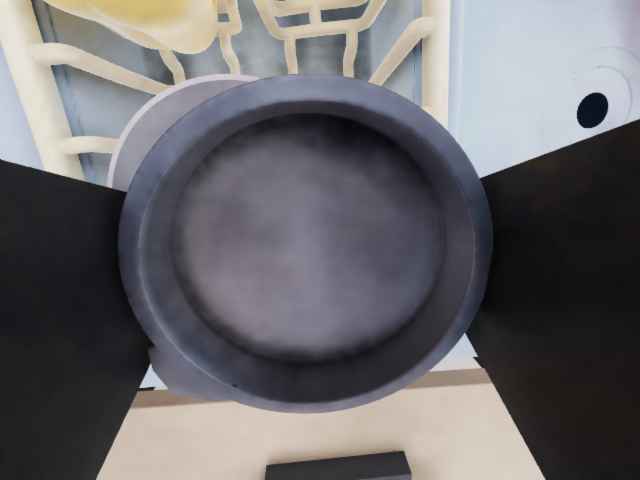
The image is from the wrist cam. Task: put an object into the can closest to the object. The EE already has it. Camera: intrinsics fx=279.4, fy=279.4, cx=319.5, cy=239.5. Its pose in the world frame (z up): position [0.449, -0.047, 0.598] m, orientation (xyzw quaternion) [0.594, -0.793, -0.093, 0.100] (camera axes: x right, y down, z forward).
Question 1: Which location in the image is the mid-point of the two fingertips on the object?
(305, 220)
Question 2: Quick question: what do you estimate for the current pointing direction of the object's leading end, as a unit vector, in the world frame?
[0.09, -0.03, -1.00]
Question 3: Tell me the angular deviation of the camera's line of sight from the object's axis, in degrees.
24.3
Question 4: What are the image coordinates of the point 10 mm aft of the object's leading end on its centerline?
(311, 279)
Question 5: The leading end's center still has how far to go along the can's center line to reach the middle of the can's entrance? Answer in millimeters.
10.4 mm
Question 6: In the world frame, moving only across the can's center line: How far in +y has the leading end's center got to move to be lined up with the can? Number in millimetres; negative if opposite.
14.4
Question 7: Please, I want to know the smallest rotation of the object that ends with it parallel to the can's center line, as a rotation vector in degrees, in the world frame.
[2, 5, 0]
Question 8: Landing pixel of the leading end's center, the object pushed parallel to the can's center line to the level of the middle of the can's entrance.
(310, 243)
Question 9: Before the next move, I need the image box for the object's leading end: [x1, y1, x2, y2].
[172, 109, 443, 361]
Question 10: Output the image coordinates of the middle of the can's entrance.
(239, 215)
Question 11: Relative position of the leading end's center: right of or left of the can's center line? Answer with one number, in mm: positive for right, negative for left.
17.2
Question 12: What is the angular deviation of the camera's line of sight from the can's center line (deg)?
16.7
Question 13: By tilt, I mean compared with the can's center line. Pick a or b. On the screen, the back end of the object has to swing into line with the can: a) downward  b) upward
b
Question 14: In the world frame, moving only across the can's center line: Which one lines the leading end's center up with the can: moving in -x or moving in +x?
+x
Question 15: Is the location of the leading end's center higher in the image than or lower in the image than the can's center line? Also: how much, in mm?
7.6 mm lower
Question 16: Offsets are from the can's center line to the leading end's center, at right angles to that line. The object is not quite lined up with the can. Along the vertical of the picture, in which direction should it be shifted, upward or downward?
Upward
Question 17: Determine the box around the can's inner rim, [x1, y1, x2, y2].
[112, 79, 359, 322]
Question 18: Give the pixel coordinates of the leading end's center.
(310, 257)
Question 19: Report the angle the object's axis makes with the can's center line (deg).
5.3
